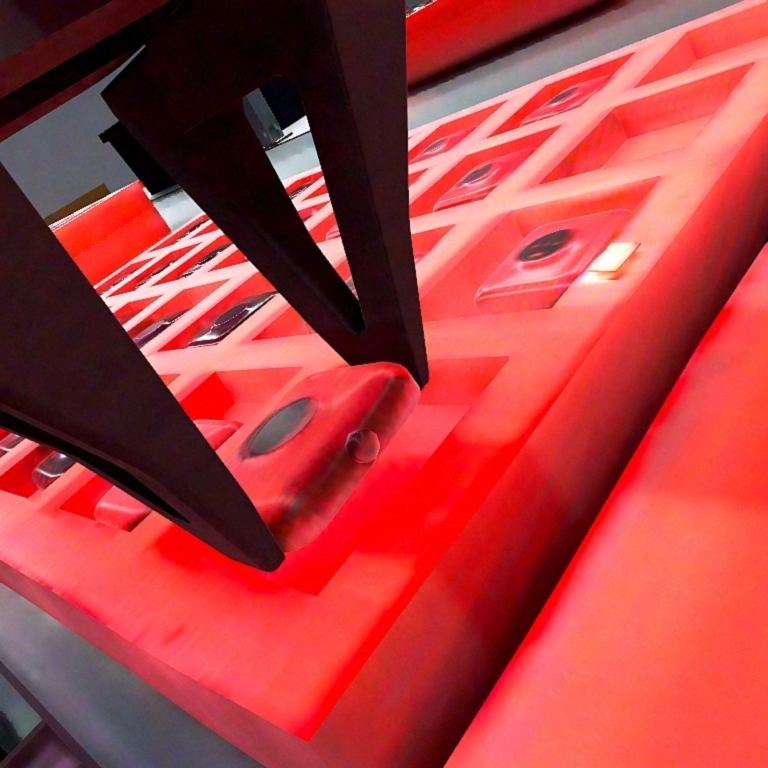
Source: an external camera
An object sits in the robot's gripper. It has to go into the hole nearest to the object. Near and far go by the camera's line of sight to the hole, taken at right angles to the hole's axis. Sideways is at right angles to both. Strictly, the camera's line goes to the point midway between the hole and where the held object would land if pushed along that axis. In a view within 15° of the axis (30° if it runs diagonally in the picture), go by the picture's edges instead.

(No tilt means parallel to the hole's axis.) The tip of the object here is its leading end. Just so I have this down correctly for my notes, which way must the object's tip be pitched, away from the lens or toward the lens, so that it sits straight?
Away
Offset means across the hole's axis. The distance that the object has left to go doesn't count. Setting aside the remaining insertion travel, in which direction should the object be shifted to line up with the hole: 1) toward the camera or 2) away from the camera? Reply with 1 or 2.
2
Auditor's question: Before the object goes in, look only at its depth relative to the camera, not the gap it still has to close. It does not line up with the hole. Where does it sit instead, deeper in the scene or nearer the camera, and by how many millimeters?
Nearer the camera, 6.6 mm
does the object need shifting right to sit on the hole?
yes
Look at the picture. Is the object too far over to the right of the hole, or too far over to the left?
left
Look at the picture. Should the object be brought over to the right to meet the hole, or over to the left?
right
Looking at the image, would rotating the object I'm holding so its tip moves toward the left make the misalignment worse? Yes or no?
No
